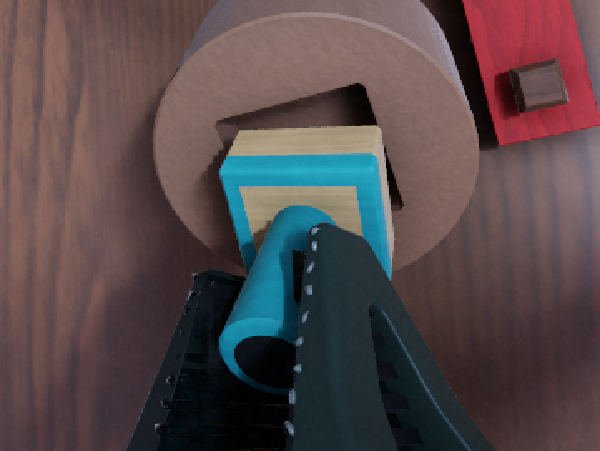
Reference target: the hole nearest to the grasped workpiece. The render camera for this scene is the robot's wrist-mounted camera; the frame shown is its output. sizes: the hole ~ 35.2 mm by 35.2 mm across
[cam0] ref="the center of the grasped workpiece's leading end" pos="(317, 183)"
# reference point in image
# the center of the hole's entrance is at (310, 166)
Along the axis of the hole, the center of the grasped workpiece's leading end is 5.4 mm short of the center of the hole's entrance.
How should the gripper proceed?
Swing the grasped workpiece's tail end 6° right and 4° toward the camera, pivoting on its leading end. Turn it 10° counterclockwise, as seen from its tail end. Shift the grasped workpiece 1.9 mm left. Then guide it straight in.
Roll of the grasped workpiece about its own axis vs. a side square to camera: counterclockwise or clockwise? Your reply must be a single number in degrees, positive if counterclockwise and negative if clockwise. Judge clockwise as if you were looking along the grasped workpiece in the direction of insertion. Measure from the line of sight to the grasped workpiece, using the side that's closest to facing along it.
20
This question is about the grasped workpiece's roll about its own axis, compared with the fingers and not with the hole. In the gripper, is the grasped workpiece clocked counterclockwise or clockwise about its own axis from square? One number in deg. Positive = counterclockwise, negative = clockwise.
-27
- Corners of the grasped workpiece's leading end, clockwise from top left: (236, 127), (381, 122), (395, 238), (263, 235)
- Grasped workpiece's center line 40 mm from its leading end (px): (280, 327)
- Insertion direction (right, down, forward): [0.12, -0.48, 0.87]
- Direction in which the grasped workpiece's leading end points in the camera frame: [0.24, -0.52, 0.82]
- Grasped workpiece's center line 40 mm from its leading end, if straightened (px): (307, 321)
